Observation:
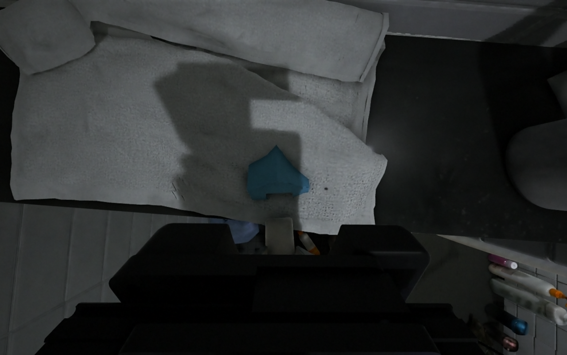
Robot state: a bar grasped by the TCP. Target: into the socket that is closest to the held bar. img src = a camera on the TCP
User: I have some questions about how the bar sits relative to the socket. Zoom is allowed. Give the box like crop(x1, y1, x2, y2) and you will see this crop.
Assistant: crop(230, 170, 340, 280)
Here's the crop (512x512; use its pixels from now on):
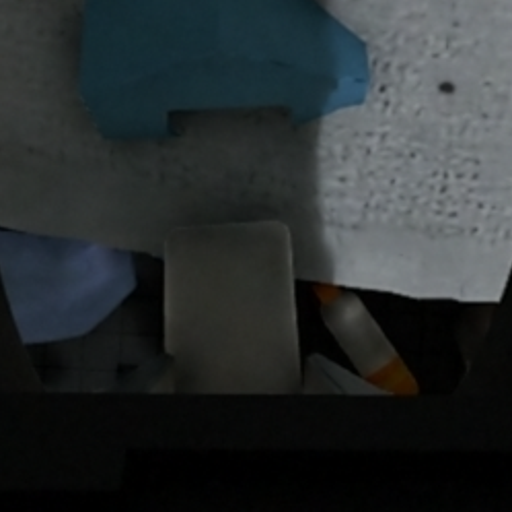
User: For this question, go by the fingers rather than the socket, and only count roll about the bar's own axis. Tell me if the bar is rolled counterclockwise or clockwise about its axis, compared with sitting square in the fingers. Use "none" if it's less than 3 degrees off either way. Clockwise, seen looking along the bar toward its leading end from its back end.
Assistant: Counterclockwise
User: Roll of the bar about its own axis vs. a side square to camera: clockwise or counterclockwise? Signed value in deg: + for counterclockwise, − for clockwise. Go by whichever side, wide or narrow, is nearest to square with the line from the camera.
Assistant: 6
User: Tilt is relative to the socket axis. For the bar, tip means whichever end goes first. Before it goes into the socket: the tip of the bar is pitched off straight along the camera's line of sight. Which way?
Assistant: Away from the lens
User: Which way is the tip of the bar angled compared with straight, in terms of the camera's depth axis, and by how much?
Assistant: Away from the camera, 2°
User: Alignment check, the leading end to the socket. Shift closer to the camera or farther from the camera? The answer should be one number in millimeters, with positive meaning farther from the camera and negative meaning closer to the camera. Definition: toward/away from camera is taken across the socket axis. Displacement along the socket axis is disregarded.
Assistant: -6
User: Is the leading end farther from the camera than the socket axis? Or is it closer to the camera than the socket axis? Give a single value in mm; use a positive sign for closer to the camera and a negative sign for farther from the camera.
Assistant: -6
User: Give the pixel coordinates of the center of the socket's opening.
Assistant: (228, 121)
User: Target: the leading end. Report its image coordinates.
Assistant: (228, 229)
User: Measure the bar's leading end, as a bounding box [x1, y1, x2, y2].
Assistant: [165, 215, 287, 242]
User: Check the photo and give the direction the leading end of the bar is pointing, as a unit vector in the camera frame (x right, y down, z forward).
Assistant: [-0.06, -0.86, 0.50]
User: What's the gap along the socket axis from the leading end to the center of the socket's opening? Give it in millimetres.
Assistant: 22 mm
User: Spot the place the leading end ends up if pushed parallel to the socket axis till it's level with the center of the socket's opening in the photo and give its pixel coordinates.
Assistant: (226, 132)
